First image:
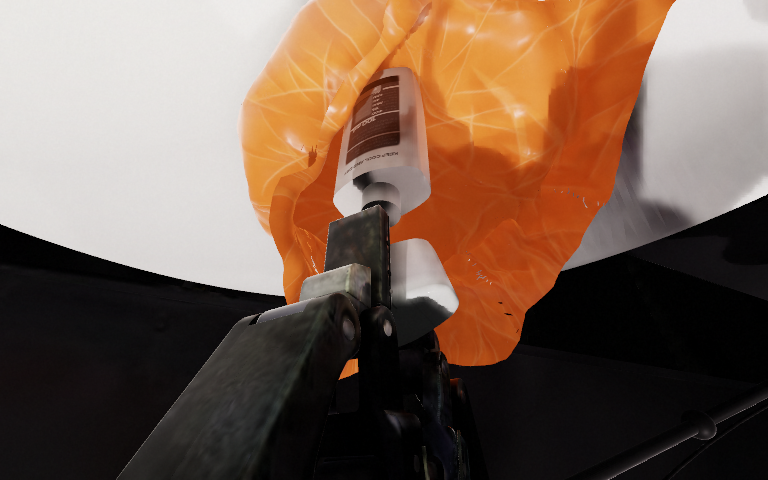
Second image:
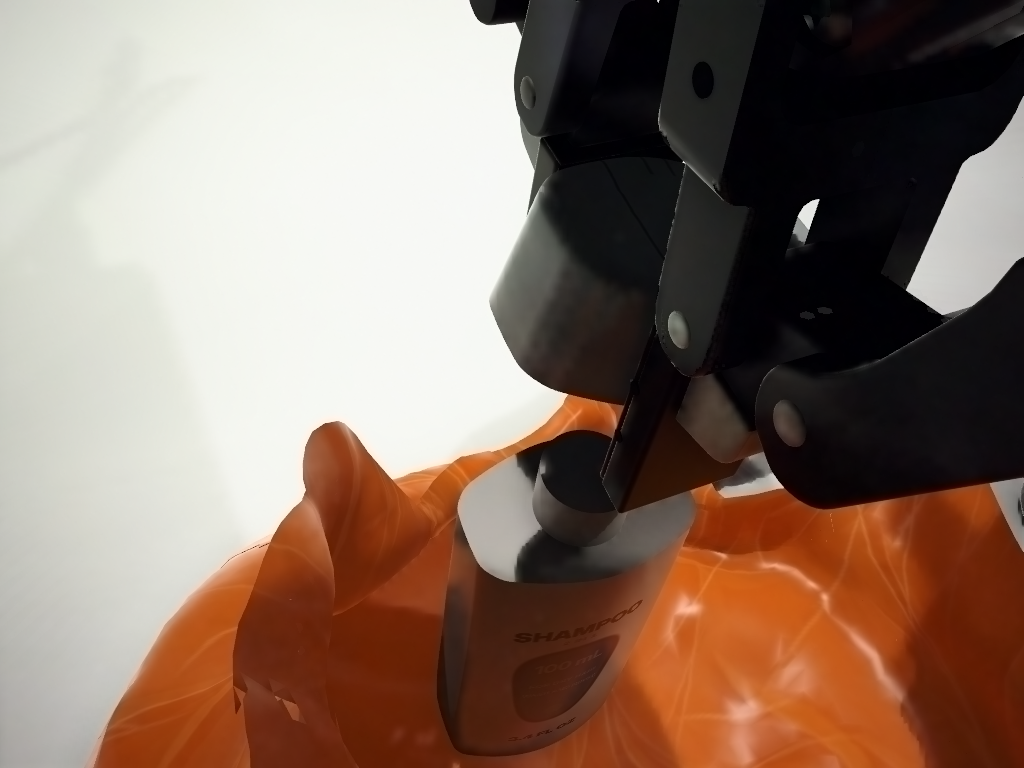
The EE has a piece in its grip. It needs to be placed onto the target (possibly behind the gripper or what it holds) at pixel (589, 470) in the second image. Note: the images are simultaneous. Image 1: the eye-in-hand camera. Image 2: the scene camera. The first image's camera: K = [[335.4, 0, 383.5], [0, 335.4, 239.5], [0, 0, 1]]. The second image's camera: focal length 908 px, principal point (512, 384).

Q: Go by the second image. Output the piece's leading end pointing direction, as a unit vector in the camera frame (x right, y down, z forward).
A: [-0.35, 0.64, 0.68]

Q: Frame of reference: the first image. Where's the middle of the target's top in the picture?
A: (380, 215)

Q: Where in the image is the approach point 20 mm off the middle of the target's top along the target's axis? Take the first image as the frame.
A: (379, 251)

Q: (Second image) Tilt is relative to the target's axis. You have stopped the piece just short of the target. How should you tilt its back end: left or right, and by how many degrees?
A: Left, 13°

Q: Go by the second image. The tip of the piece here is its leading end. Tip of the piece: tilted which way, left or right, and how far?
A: 13° to the left

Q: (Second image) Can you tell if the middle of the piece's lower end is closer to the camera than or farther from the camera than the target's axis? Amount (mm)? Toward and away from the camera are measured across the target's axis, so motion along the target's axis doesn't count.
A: farther, 2 mm

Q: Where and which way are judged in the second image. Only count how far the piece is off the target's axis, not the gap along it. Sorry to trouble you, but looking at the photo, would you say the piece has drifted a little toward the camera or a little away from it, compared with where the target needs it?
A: away

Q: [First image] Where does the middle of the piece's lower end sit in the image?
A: (379, 277)

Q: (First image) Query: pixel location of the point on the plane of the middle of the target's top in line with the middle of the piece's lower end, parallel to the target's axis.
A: (381, 211)

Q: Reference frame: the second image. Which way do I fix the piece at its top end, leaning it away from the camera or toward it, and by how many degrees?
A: Toward the camera, 7°

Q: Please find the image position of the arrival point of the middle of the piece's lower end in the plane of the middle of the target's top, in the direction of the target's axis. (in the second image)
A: (591, 459)

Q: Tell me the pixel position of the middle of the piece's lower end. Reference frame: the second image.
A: (629, 330)

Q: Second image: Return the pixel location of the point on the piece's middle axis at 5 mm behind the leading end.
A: (644, 307)

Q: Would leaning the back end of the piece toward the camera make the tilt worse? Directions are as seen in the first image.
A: Yes

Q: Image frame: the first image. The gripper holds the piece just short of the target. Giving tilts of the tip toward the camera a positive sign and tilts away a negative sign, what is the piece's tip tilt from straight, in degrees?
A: -5°
